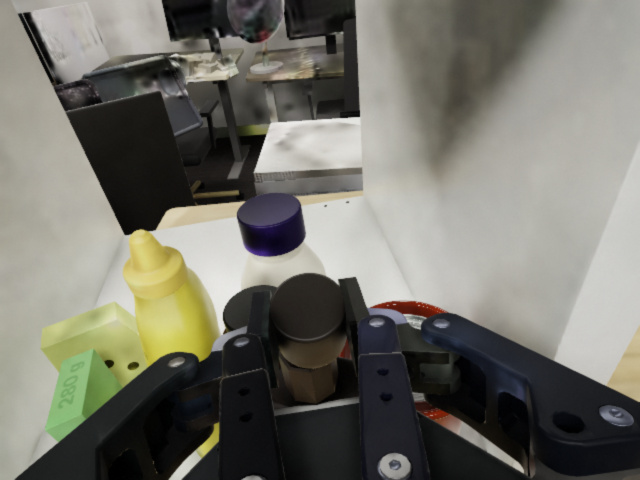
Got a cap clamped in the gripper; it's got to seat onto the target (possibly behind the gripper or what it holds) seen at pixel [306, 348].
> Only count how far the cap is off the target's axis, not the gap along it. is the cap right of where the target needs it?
yes
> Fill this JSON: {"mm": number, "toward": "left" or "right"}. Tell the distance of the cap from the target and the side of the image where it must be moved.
{"mm": 3, "toward": "left"}
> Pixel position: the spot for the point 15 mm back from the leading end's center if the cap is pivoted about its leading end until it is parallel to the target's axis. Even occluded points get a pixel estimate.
(307, 309)
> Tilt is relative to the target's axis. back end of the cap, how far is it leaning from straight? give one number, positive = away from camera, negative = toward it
-16°
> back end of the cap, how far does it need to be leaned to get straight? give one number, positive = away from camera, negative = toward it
+16°
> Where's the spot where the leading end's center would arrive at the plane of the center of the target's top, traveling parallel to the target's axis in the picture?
(314, 347)
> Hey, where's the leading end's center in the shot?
(311, 333)
